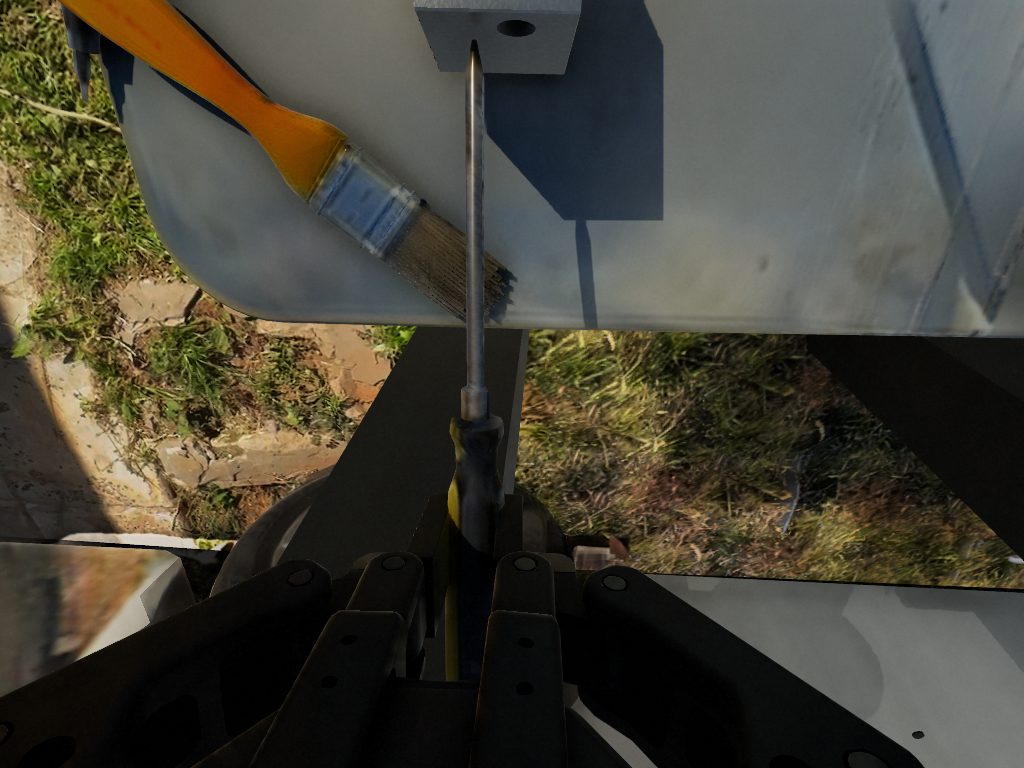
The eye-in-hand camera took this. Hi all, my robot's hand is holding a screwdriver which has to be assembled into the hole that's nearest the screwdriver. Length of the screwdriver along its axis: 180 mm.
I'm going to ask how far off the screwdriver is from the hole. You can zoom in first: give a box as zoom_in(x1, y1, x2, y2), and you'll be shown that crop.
zoom_in(400, 0, 580, 180)
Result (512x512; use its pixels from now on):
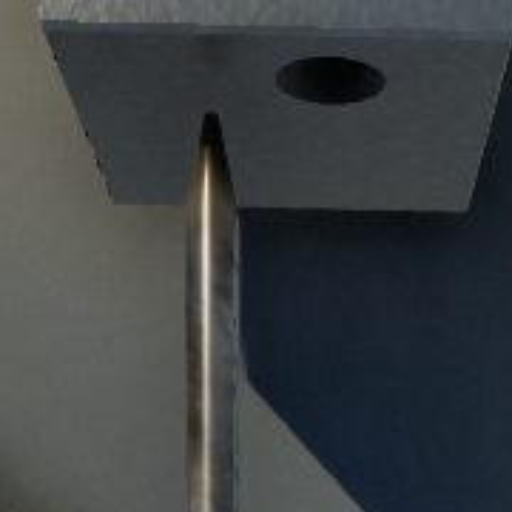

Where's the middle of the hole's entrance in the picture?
(330,81)

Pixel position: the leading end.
(211,114)

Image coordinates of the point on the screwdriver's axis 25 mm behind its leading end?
(210,434)

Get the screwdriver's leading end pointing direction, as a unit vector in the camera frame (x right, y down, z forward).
[0.02, -0.98, -0.21]

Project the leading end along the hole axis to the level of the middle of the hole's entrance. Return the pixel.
(211,87)

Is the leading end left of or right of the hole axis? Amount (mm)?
Left, 9.8 mm

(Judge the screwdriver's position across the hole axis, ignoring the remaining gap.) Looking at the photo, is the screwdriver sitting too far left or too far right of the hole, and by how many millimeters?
Too far left, 9.8 mm

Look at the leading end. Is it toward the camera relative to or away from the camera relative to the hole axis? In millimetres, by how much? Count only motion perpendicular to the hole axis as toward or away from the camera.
Away, 2.1 mm

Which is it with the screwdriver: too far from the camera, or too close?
Too far from the camera, 2.1 mm.

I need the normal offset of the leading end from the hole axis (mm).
10.0 mm
